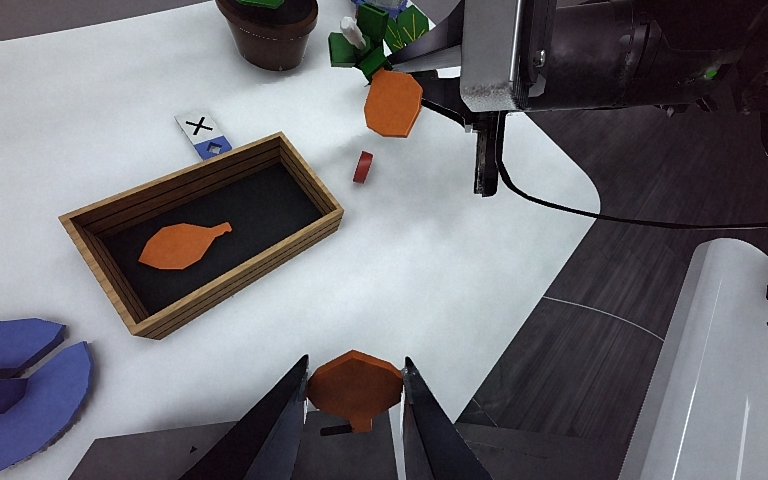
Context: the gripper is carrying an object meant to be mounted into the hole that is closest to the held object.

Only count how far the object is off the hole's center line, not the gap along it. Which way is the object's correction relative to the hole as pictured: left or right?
Left
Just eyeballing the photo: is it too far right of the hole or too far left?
It's too far right.
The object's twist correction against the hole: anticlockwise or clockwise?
The twist correction is anticlockwise.
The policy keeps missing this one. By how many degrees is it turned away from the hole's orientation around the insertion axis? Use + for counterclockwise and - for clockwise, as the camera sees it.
-3°
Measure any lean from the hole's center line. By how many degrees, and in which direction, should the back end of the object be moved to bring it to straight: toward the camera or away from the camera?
10°, away from the camera
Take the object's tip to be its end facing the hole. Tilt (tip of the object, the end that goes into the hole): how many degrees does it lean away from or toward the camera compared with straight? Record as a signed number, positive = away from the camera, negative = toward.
10°
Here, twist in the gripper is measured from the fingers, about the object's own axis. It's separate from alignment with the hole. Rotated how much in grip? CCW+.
+4°
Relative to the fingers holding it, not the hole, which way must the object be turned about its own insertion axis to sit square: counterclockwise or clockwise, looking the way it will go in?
Clockwise
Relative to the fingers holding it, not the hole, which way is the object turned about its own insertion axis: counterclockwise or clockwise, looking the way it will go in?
Counterclockwise
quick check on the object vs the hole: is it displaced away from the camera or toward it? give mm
toward the camera, 12.4 mm
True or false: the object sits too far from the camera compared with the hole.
False
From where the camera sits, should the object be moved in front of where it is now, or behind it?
behind
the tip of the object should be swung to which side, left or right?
left
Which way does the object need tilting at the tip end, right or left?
Left
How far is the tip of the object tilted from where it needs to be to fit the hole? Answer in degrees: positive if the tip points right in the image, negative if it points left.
+2°
